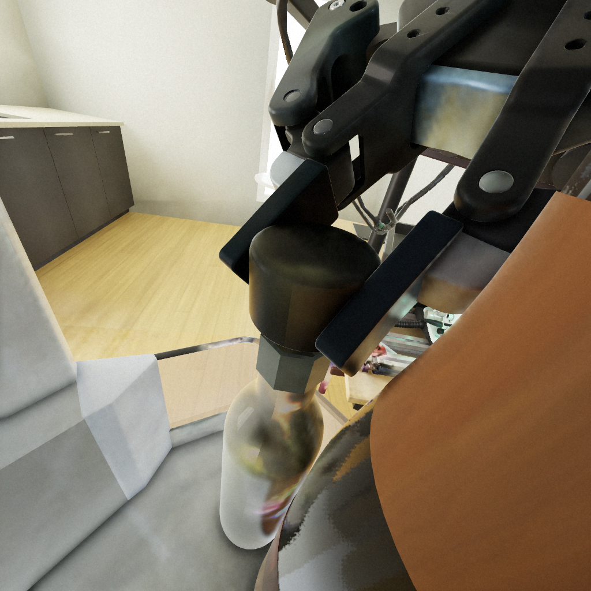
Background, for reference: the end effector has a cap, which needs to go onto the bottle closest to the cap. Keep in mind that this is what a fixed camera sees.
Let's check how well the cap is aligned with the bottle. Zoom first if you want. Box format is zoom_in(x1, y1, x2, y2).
zoom_in(170, 200, 420, 450)
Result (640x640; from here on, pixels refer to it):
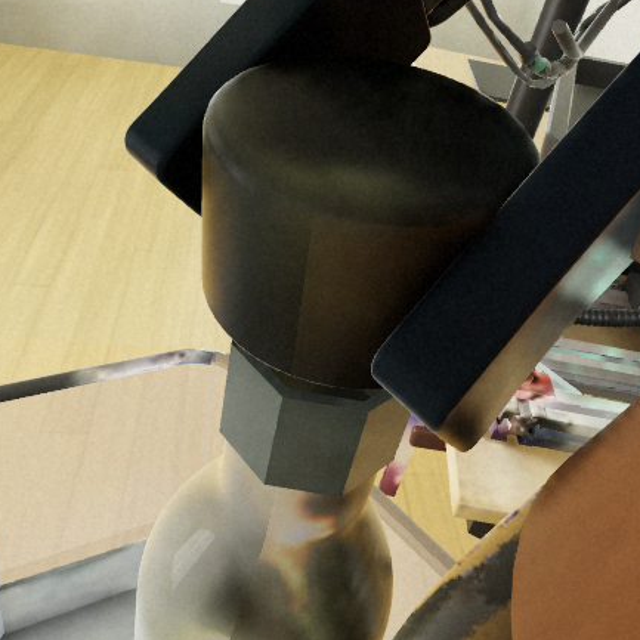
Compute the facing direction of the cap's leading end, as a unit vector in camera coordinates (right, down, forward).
[-0.13, 0.77, 0.63]
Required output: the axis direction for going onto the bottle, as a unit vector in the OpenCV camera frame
[-0.18, 0.81, 0.56]
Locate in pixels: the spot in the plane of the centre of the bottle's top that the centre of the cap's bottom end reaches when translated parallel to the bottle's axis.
(324, 360)
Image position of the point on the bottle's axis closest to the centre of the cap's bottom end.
(349, 255)
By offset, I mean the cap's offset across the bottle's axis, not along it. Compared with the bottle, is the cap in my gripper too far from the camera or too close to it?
It's too close to the camera.
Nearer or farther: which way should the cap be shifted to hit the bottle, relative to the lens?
Farther
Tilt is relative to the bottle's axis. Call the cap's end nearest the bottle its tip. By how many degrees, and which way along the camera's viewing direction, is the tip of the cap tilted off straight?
5° away from the camera
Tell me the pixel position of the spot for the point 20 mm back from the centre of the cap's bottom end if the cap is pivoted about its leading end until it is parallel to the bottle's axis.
(388, 112)
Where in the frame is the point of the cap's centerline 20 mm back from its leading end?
(378, 118)
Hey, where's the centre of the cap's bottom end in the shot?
(345, 280)
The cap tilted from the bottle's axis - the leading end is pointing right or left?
right
